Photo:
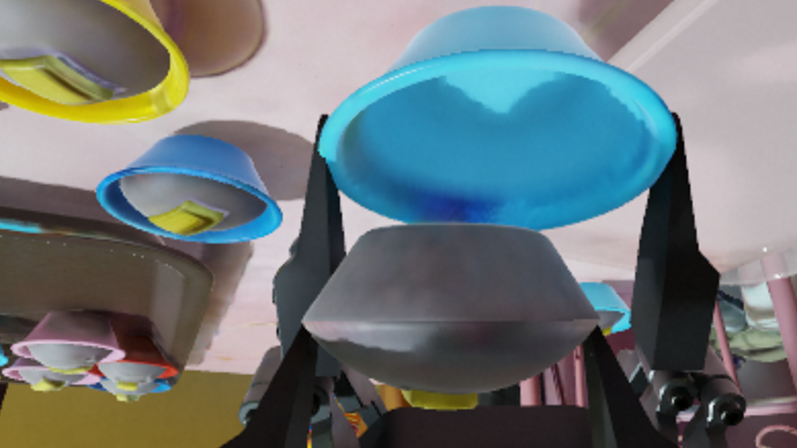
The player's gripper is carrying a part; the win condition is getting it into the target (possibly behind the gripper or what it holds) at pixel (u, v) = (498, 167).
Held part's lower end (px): (455, 234)
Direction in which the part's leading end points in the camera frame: [0.01, -0.98, 0.19]
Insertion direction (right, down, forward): [-0.02, -0.89, 0.45]
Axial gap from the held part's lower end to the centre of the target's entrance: 12.6 mm
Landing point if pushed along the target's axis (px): (454, 183)
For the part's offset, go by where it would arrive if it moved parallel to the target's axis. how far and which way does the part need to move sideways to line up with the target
9.9 mm right
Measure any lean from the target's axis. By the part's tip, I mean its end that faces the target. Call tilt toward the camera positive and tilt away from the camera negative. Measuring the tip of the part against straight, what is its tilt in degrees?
+15.9°
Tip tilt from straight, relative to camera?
15.9° toward the camera.
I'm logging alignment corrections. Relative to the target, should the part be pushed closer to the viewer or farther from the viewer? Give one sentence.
It should be pushed closer to the viewer.
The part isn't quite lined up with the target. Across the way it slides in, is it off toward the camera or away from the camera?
away
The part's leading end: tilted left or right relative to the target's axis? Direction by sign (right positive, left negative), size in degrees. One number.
1.5
